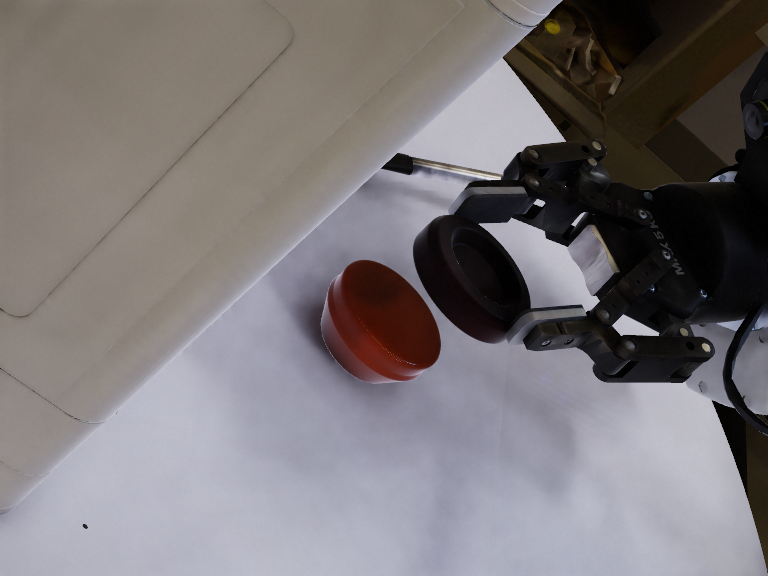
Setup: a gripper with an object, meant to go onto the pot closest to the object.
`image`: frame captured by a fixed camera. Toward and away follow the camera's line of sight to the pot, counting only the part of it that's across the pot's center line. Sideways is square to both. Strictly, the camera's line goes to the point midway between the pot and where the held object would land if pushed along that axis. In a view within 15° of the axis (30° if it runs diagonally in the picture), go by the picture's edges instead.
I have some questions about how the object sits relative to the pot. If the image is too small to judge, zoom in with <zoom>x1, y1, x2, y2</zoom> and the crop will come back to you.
<zoom>280, 180, 610, 510</zoom>
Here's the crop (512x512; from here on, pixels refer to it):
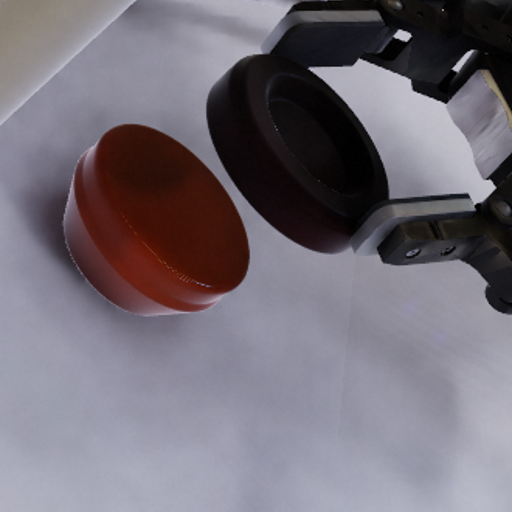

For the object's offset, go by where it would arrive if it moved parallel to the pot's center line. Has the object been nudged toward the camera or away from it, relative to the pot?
Toward it

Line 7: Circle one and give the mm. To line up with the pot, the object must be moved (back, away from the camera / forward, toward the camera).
Back, away from the camera, 6 mm
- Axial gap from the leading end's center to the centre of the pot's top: 41 mm
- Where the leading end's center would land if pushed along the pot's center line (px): (193, 239)
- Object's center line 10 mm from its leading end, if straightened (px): (303, 147)
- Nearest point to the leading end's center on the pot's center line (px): (264, 131)
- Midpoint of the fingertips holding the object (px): (301, 137)
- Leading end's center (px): (281, 166)
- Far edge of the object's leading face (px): (317, 135)

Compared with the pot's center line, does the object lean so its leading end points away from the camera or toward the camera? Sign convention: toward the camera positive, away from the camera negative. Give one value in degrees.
+1
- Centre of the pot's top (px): (177, 204)

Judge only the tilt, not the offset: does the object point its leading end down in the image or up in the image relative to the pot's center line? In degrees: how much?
1° up
